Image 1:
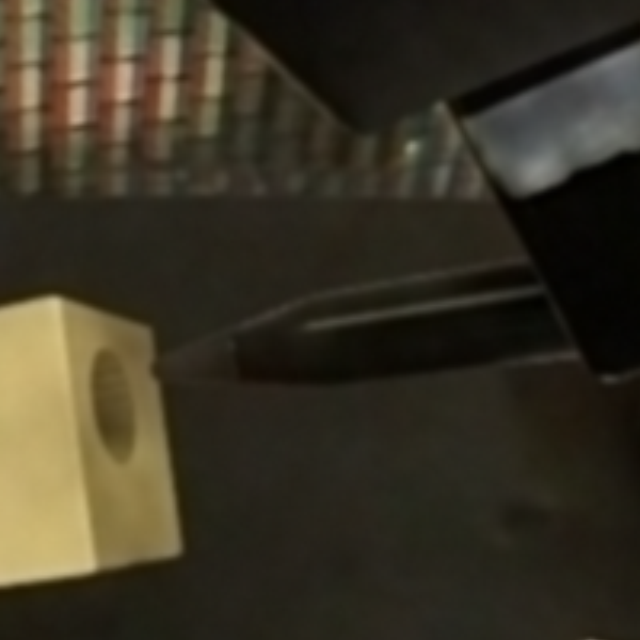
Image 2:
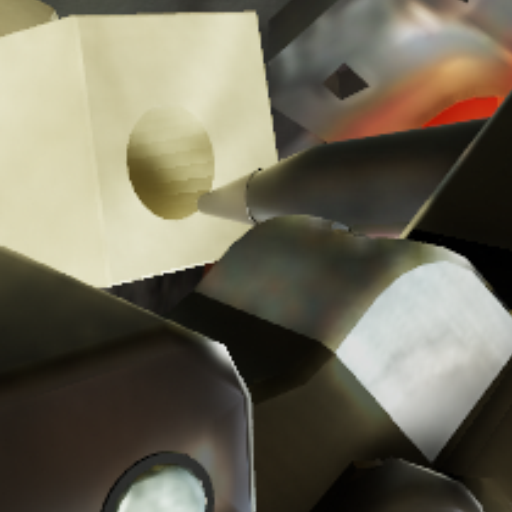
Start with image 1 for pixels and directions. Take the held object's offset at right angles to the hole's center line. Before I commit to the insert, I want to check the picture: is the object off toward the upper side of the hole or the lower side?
It's off toward the upper side in the picture.

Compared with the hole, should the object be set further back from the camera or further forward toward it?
Further back
